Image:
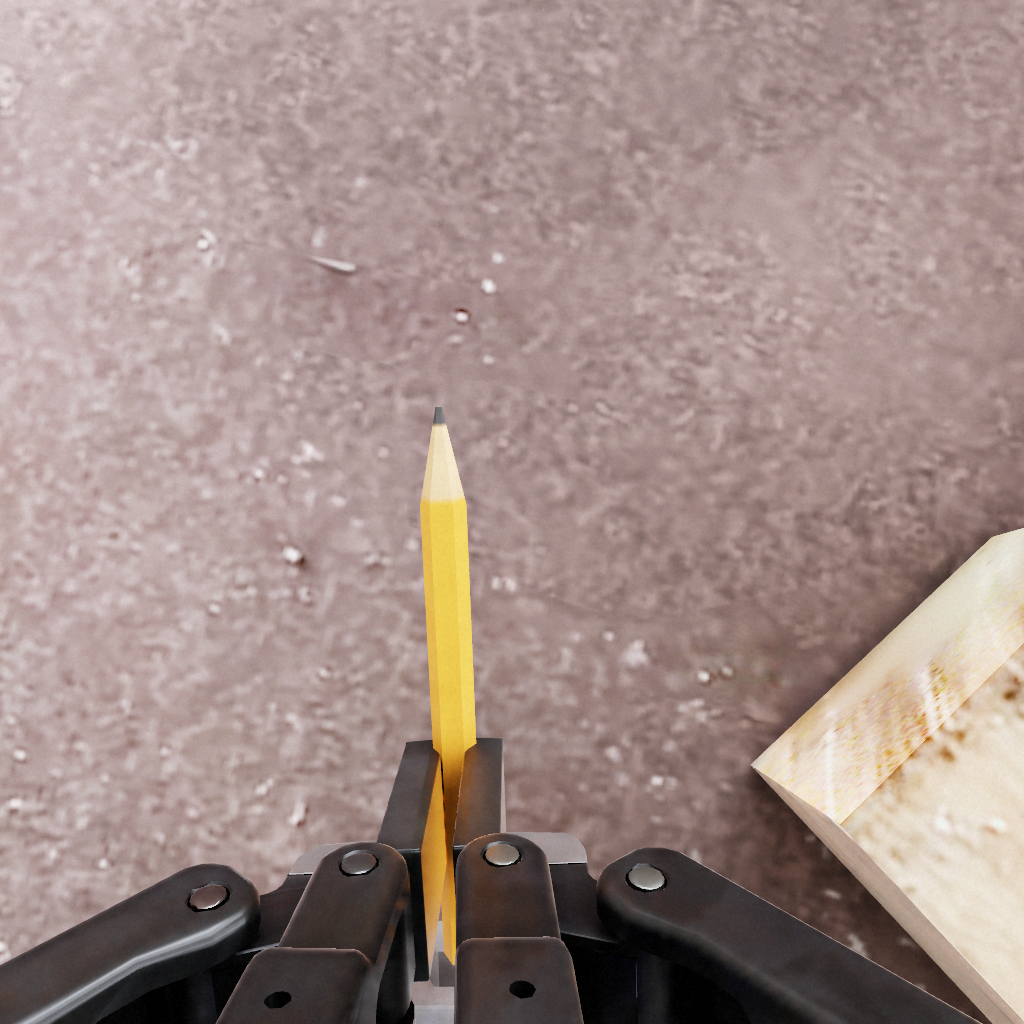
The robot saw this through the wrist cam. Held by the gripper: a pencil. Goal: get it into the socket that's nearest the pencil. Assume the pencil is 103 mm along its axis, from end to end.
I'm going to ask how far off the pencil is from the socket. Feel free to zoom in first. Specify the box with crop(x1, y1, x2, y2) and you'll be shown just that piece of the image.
crop(410, 864, 570, 1024)
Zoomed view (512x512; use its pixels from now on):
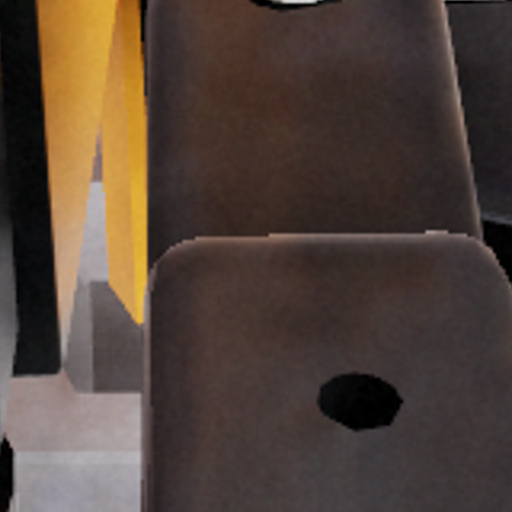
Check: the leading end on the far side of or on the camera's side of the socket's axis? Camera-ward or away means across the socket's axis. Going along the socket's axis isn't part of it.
camera's side
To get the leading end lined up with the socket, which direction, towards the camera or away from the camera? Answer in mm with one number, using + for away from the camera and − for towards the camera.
+1.9
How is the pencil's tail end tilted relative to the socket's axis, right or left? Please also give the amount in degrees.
left, 1.2 degrees
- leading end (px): [174, 281]
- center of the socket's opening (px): [124, 334]
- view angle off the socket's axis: 47.9 degrees
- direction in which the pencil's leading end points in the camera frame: [0.03, 0.98, 0.21]
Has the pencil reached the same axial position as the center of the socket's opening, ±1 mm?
no
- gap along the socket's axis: 5.2 mm
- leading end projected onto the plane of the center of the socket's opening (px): [176, 355]
